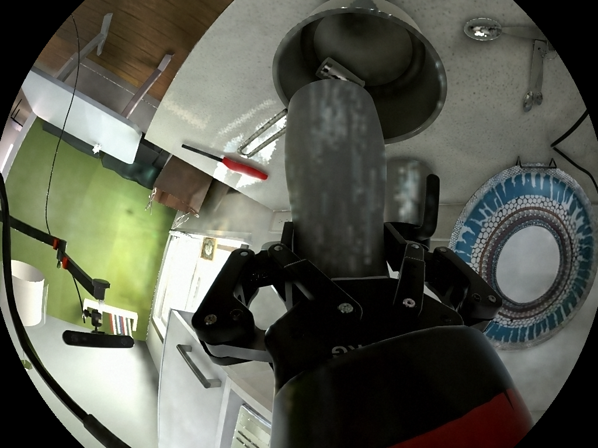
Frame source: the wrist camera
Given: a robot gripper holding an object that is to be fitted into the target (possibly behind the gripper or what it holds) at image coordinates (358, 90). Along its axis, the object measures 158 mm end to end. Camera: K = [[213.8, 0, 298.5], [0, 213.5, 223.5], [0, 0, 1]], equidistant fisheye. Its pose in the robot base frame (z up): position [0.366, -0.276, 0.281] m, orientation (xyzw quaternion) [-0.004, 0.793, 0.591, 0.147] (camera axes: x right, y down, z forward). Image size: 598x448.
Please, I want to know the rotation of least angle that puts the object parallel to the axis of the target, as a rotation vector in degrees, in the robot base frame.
[9, 12, 0]
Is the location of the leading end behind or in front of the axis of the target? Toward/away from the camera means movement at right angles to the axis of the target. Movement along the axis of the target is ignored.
behind
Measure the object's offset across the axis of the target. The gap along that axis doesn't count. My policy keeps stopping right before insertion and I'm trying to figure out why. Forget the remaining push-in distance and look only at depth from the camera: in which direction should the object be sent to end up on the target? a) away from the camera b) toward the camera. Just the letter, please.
b
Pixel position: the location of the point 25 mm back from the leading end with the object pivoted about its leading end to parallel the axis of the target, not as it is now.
(326, 124)
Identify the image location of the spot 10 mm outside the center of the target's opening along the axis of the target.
(357, 96)
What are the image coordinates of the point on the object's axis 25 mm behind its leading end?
(333, 127)
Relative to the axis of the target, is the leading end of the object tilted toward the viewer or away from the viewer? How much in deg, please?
toward, 7.6 degrees
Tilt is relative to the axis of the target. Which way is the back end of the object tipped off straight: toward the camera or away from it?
The back end is tipped away from the camera.
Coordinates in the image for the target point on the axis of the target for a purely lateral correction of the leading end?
(356, 103)
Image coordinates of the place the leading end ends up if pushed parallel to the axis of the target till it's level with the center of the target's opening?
(334, 94)
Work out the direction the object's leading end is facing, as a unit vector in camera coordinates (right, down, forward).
[0.00, -0.99, 0.15]
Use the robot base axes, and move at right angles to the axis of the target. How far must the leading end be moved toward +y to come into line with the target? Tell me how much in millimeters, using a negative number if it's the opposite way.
-7.9
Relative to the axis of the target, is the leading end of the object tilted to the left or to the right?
left
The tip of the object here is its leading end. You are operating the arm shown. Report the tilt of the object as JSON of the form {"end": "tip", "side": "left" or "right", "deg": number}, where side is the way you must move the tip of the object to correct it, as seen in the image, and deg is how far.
{"end": "tip", "side": "right", "deg": 13.3}
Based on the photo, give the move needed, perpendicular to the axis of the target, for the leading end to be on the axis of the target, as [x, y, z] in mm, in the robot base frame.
[-23.6, -7.9, 0.0]
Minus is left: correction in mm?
22.2 mm
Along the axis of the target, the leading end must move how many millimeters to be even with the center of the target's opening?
20.1 mm
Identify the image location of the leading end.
(331, 106)
